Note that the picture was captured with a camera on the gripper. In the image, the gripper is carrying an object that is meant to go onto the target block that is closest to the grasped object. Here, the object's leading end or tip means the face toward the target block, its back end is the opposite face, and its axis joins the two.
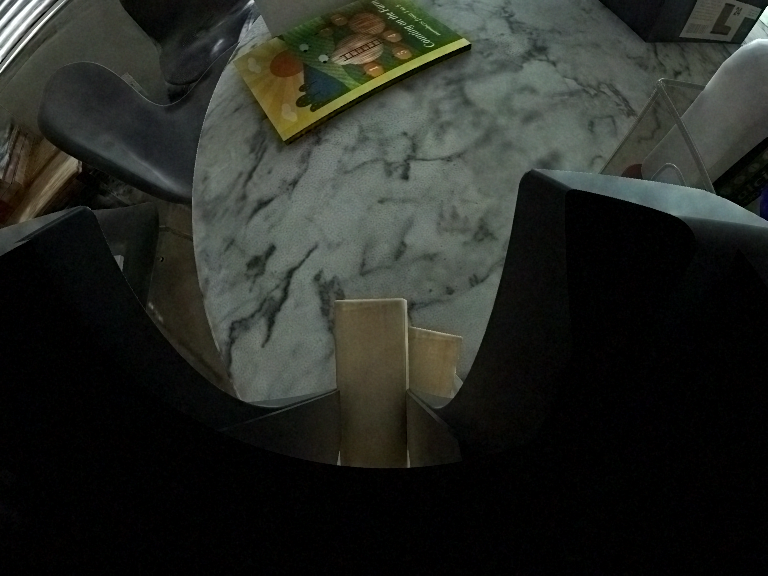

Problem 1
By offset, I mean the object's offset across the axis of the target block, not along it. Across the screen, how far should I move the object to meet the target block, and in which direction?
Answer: 13.9 mm to the right
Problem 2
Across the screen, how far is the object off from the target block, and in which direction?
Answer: 13.9 mm to the left
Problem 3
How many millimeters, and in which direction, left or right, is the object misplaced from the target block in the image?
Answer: 13.9 mm, left
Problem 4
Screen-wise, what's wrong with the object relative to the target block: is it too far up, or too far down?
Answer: It's too far up on the screen.
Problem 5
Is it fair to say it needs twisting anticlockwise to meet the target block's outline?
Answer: No
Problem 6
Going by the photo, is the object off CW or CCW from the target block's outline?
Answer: It's off 13° CCW.
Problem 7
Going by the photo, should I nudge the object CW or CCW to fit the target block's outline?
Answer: Nudge it 13° CW.
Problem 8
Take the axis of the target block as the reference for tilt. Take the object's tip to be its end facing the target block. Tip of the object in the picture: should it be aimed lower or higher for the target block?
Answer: lower
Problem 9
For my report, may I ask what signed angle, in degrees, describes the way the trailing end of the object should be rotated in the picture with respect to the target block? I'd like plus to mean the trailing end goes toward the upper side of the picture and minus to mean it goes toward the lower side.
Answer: +10°
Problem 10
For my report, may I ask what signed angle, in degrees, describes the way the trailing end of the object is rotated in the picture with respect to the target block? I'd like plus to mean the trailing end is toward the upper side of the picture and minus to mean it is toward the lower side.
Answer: -10°
